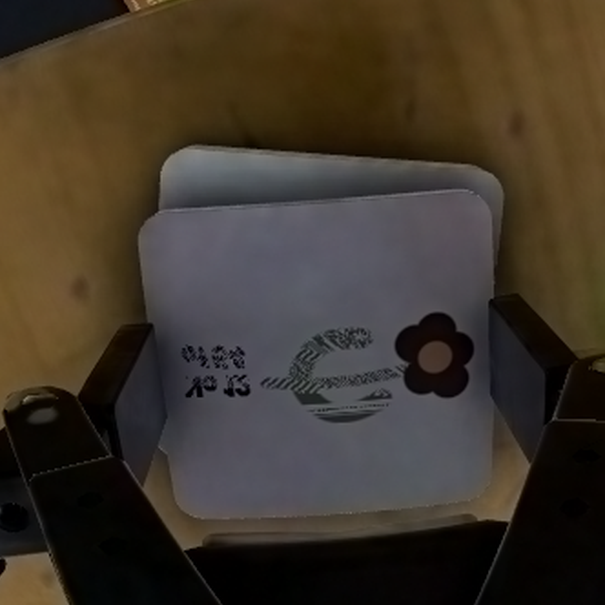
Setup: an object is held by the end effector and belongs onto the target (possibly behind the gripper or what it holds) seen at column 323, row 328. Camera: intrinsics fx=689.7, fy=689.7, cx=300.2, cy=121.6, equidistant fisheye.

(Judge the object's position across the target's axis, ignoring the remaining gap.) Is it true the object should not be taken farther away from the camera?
Yes
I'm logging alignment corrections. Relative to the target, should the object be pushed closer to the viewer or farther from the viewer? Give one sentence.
It should be pushed closer to the viewer.
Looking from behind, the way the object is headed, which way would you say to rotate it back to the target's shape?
Clockwise.
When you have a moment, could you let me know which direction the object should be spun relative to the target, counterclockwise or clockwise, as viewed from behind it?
Clockwise
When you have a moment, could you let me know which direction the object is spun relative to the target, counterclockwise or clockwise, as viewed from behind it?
Counterclockwise
